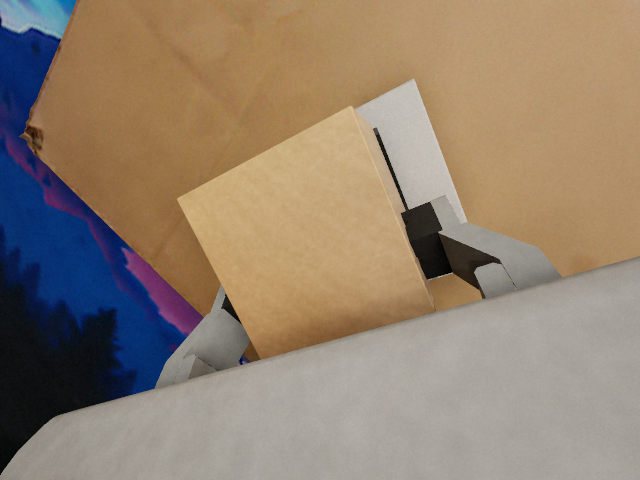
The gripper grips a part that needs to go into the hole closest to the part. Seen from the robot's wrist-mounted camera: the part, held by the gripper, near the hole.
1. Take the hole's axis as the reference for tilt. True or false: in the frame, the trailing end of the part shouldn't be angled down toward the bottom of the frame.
True
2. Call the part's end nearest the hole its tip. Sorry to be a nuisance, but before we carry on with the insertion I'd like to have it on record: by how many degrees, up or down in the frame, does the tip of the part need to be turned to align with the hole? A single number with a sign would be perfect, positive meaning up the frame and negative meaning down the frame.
-3°
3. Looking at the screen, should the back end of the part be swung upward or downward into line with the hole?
upward
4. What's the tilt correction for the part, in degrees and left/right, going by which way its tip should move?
2° right
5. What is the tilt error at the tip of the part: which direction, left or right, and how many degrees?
Left, 2°
